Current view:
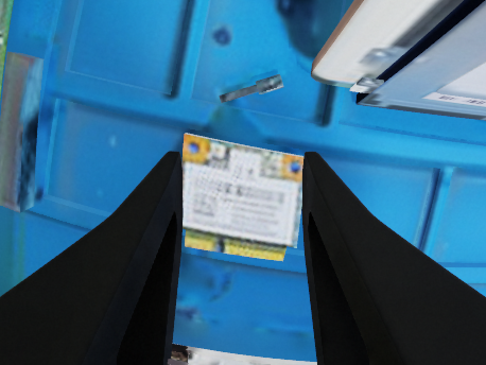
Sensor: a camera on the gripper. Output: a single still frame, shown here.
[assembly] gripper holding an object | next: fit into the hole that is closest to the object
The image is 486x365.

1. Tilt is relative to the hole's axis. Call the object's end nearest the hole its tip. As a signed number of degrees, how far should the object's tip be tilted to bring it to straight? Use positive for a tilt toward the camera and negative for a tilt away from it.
+4°
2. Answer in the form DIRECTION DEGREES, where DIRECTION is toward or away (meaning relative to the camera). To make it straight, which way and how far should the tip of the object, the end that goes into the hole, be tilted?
toward 4
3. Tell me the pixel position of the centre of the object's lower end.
[239, 197]
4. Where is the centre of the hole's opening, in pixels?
[238, 193]
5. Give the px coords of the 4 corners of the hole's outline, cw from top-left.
[55, 97], [441, 168], [416, 266], [42, 198]
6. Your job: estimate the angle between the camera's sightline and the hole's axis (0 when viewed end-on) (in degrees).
16 degrees
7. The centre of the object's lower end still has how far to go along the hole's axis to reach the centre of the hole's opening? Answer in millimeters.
4.9 mm
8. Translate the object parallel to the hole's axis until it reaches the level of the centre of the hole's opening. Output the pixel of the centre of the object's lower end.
[240, 193]
